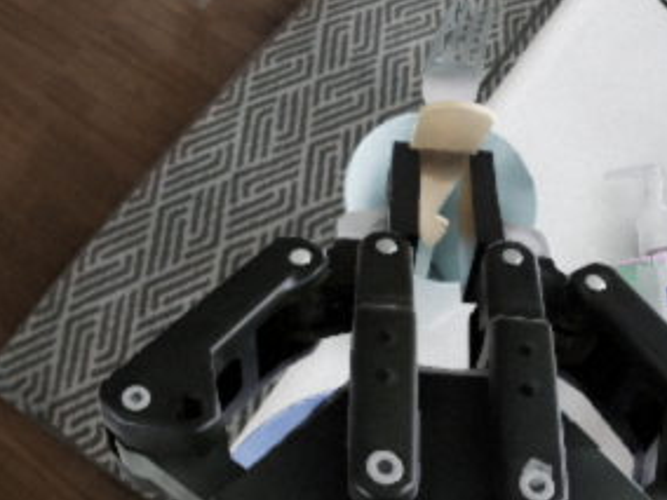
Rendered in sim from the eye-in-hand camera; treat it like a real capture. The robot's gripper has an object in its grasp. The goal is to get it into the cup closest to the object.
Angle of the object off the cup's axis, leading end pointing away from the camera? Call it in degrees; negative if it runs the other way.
14

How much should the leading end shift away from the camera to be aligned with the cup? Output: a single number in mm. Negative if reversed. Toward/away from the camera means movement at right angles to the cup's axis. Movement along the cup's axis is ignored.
30.9

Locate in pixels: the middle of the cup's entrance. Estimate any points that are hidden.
[443, 192]

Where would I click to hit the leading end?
[402, 241]

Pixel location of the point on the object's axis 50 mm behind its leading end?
[414, 215]

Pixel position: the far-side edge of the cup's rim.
[468, 119]

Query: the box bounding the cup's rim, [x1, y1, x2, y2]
[348, 114, 535, 281]

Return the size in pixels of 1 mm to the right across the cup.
2.2

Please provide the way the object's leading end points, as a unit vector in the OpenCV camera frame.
[-0.07, 0.17, 0.98]

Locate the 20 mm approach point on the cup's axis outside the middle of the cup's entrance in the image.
[452, 170]

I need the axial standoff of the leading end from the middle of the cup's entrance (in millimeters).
2.9 mm

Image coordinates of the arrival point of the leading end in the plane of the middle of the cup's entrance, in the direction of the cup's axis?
[401, 244]
